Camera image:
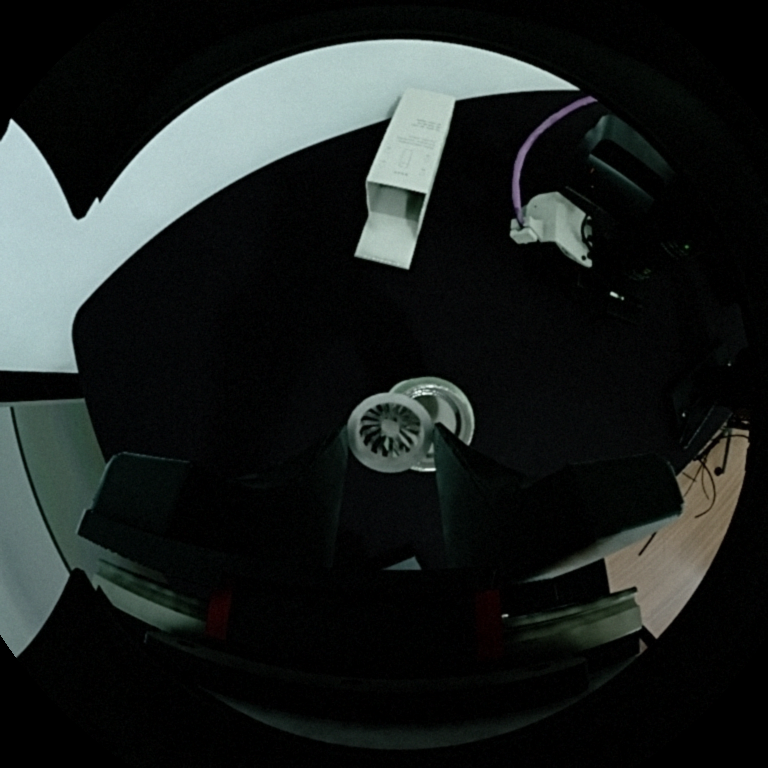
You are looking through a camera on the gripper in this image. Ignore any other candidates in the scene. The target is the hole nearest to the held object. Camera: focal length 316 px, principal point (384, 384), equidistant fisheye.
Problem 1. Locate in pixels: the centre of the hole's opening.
(430, 428)
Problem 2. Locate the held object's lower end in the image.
(390, 422)
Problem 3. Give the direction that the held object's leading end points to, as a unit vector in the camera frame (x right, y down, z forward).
[0.05, -0.27, 0.96]
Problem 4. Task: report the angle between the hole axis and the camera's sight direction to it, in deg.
10.9
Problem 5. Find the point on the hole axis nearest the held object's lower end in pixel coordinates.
(434, 432)
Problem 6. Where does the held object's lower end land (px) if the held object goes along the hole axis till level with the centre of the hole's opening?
(390, 419)
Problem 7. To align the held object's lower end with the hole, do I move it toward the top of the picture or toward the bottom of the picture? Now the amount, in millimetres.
6 mm down
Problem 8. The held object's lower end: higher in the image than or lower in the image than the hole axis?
Higher
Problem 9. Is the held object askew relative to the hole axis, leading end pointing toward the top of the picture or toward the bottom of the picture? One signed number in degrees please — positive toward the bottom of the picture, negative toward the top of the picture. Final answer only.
-15.6
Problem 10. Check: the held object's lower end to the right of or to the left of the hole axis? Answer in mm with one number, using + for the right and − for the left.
-23
